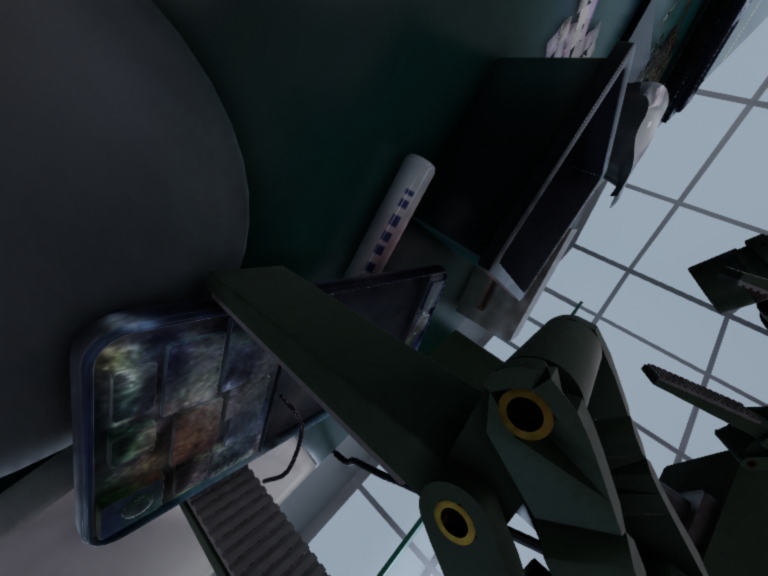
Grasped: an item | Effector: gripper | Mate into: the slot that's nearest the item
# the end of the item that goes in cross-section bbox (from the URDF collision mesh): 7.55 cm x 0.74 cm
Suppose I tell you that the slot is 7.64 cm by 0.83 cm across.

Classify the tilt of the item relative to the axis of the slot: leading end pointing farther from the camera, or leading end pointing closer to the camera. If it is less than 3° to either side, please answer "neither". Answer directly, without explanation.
neither
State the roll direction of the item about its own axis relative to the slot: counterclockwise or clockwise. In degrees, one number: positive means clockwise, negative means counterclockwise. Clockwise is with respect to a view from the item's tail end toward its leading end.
-1
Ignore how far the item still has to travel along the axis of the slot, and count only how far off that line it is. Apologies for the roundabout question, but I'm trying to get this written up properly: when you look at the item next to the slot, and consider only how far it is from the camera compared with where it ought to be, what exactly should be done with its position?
Move it closer to the camera
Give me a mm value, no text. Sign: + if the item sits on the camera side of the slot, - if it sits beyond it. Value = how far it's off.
-6.9
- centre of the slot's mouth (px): (496, 275)
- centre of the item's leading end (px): (425, 318)
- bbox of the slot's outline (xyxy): [475, 235, 519, 311]
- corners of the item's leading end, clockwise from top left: (439, 269), (449, 274), (412, 363), (403, 357)
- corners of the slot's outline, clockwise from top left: (511, 235), (519, 239), (483, 311), (475, 307)
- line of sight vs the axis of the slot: 19°
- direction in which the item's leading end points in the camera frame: [0.59, -0.12, 0.80]
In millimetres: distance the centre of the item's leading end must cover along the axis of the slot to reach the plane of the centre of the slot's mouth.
Hard to tell from this far: about 119 to 153 mm. A closer look would help.
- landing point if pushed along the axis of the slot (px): (495, 293)
